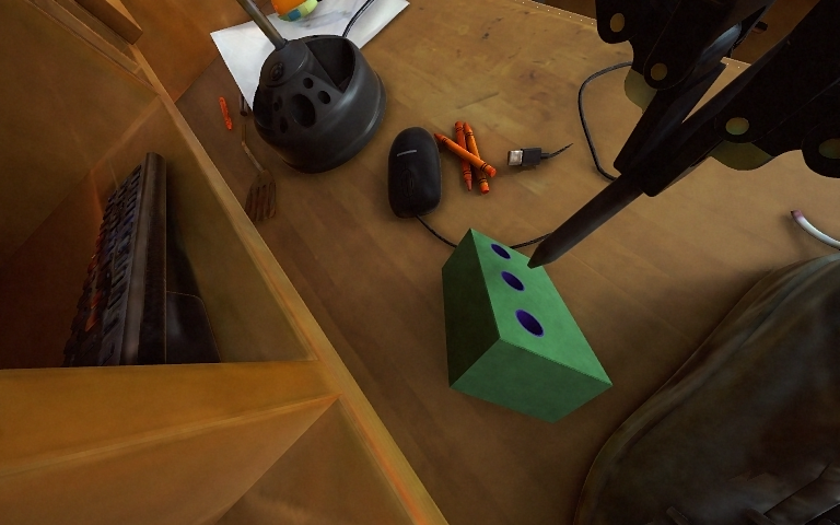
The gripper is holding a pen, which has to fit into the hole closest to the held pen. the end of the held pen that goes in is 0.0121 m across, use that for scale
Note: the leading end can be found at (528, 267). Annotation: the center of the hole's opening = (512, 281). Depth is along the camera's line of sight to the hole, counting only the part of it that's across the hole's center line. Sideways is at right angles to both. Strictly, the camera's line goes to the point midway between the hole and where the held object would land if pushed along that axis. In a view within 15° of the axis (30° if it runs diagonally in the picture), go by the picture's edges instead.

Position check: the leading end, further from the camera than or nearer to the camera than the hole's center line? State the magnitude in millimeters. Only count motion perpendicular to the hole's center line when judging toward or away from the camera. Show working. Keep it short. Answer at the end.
Leading end at (528, 267), hole at (512, 281)
Gap along the axis ≈ 15.9 mm
Pushed straight in, it lands at (510, 287)
Its miss has a component of 6.1 px nearer to the camera
Scale that way ≈ 0.66 px/mm
Offset = 6.1 / 0.66 = 9.2 mm
So: Nearer, 9.2 mm
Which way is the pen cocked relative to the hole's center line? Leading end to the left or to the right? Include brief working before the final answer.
Leading end at (528, 267)
50 mm back along its center line: (613, 198)
If it were straight, that would be at (599, 188)
The difference has a component of 16.8 px to the right
At about 2.32 px/mm, that's 16.8 / 2.32 = 7.2 mm
Its tail end leans asin(7.2 / 50) = 8° that way, so its leading end points to the left
So: Left
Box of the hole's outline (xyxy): [502, 272, 523, 290]
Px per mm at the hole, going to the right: 1.7
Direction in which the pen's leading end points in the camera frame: [-0.57, 0.63, 0.52]
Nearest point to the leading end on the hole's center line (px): (530, 261)
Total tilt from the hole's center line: 8 deg
